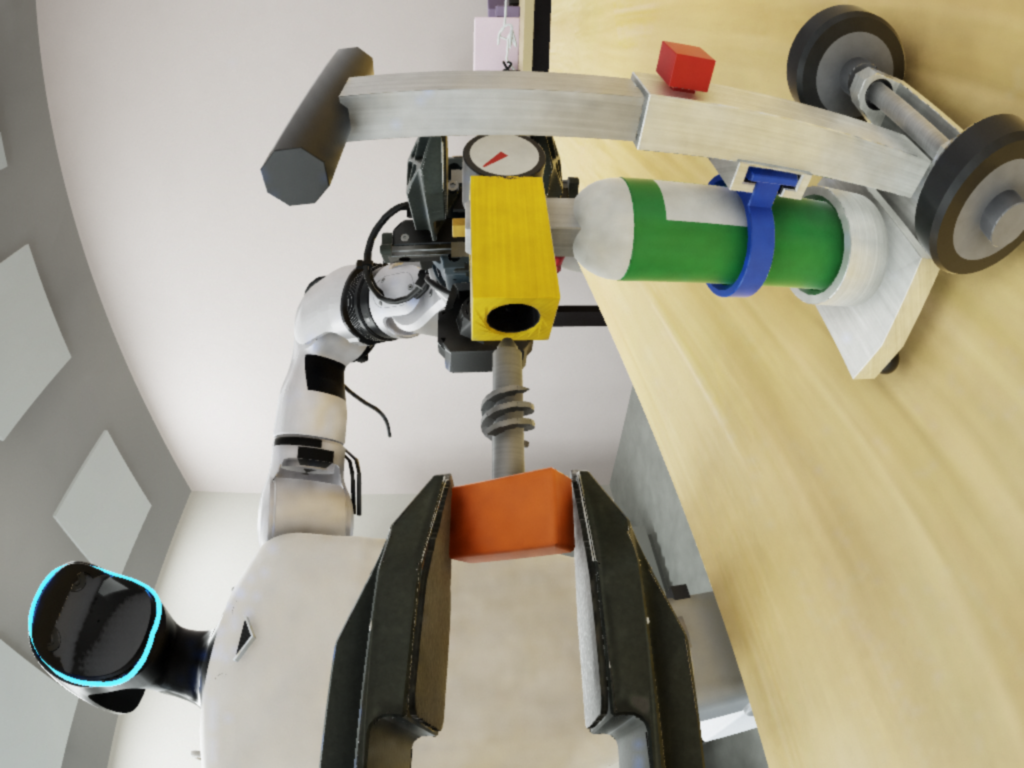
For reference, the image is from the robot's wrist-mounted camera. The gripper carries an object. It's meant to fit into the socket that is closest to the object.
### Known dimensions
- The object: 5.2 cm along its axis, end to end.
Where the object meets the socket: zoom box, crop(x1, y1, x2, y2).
crop(420, 270, 610, 460)
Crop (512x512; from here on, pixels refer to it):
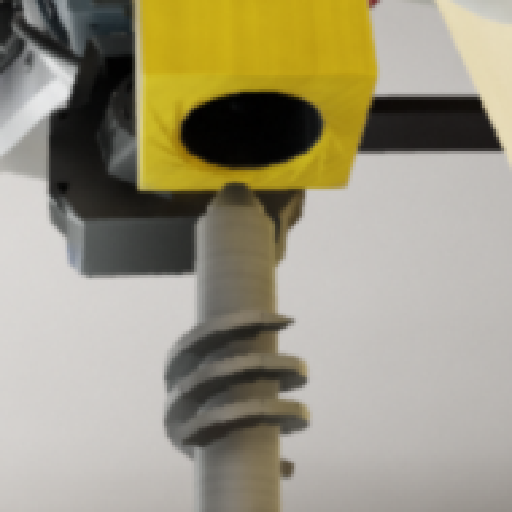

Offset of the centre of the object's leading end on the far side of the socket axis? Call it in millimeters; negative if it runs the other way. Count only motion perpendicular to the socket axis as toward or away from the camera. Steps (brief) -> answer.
Leading end at (235, 187), socket at (251, 135)
Gap along the axis ≈ 3.1 mm
Pushed straight in, it lands at (232, 158)
Its miss has a component of 21.5 px farther from the camera
Scale that way ≈ 5.85 px/mm
Offset = 21.5 / 5.85 = 3.7 mm
=> 3.7

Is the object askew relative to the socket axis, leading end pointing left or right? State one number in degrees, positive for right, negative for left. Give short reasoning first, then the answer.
Leading end at (235, 187)
30 mm back along its center line: (237, 499)
If it were straight, that would be at (261, 506)
The difference has a component of 22.9 px left
At about 12.39 px/mm, that's 22.9 / 12.39 = 1.8 mm
Its rear end leans asin(1.8 / 30) = 3° that way, so its leading end points right
=> 3

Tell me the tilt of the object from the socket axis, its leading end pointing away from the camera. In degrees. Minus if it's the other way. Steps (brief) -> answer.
If it were straight, the object would be seen about 60° from end-on
It's seen about 56° from end-on
Its rear end leans 60 - 56 = 4° closer to the camera, so its leading end points farther from the camera
=> 4

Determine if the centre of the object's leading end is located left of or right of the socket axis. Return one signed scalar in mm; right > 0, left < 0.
-1.8

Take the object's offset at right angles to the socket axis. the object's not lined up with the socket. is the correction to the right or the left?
to the right
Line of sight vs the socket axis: 58 degrees
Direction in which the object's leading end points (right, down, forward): [-0.01, -0.87, 0.49]
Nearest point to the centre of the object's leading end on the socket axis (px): (253, 164)
